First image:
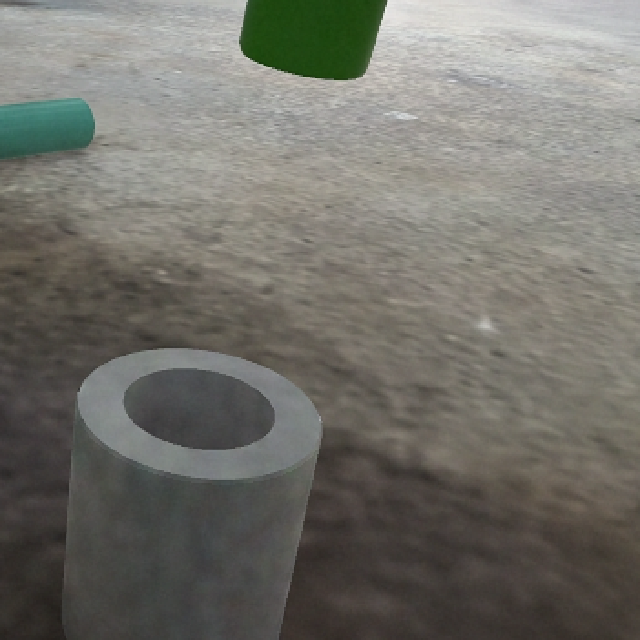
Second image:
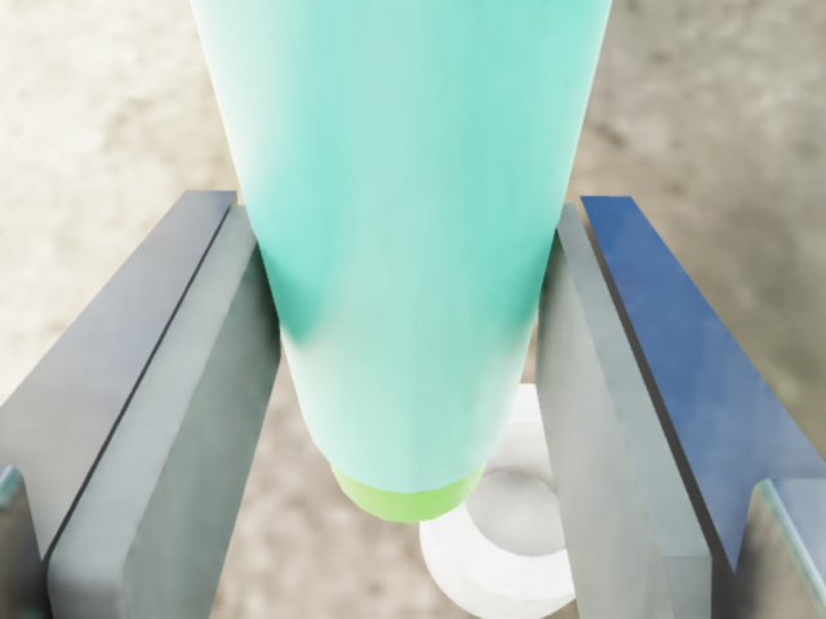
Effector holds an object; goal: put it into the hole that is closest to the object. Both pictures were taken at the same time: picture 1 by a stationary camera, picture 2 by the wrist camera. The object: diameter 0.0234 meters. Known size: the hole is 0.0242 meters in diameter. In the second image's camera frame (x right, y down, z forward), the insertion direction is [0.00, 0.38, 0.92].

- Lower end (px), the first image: [301, 60]
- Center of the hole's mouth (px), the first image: [198, 406]
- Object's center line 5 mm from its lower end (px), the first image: [310, 27]
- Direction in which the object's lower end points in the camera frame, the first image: [-0.15, 0.85, 0.51]
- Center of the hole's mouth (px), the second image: [530, 487]
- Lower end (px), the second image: [408, 447]
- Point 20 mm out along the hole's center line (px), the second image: [544, 461]
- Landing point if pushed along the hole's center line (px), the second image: [410, 520]
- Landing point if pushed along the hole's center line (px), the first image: [253, 354]
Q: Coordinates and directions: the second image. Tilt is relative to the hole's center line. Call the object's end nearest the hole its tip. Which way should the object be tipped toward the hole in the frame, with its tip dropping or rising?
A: rising
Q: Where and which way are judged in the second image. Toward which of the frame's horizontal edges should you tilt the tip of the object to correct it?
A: Toward the top edge
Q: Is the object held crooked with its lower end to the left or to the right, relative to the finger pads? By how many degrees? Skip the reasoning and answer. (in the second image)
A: 0 degrees
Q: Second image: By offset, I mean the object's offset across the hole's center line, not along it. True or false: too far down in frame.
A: True
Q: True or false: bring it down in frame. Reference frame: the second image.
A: False
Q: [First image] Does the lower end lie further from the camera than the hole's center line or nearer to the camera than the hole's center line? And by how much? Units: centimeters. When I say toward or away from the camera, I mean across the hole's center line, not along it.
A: 2.1 cm further
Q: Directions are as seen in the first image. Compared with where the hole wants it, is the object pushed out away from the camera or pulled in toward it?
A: Pushed out
